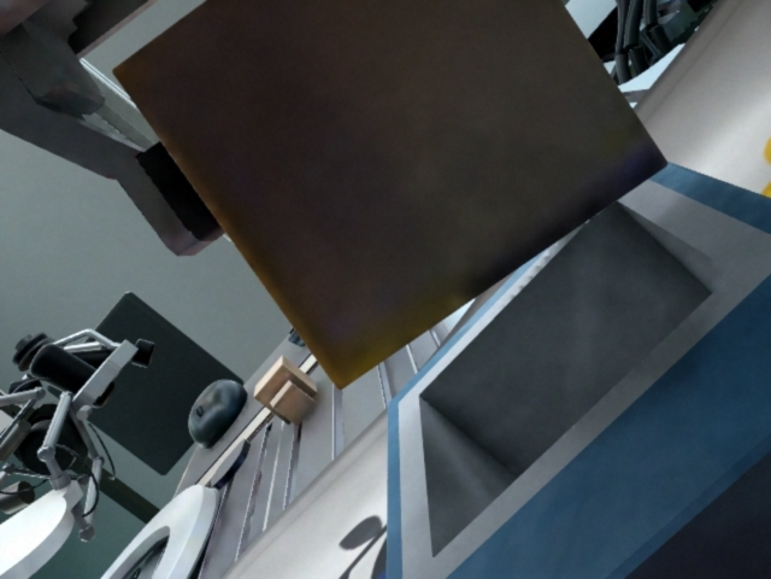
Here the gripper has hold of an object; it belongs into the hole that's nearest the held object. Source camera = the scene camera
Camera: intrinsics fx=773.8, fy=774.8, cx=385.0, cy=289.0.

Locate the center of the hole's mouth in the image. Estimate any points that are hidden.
(536, 349)
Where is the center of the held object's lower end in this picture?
(480, 267)
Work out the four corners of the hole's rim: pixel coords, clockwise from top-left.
(611, 197), (734, 272), (432, 559), (418, 394)
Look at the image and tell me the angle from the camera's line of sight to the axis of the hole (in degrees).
68
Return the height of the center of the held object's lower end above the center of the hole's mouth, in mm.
16
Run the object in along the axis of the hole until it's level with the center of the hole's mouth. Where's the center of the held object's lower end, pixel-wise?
(540, 321)
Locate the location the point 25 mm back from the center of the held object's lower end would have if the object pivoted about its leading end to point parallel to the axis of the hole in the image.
(378, 177)
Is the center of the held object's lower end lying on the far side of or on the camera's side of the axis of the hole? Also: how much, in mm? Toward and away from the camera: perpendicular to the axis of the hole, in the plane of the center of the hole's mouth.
8 mm to the far side
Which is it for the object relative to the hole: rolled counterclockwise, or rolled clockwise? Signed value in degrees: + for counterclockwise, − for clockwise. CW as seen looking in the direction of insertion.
7
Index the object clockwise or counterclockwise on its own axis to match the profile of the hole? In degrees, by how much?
7° clockwise
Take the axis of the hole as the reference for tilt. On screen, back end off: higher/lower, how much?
Higher, 14°
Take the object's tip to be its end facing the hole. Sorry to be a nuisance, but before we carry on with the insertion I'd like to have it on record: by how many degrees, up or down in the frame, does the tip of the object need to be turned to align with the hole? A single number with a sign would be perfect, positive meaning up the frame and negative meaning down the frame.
+14°
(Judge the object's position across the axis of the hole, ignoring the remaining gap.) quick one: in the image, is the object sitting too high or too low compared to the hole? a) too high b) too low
a
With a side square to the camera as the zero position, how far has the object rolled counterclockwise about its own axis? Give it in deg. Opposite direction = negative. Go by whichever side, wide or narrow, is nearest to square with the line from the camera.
3
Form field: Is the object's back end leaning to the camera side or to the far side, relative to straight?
The back end leans 8° to the far side.
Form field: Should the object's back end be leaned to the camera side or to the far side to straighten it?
The back end should be leaned 8° to the camera side.
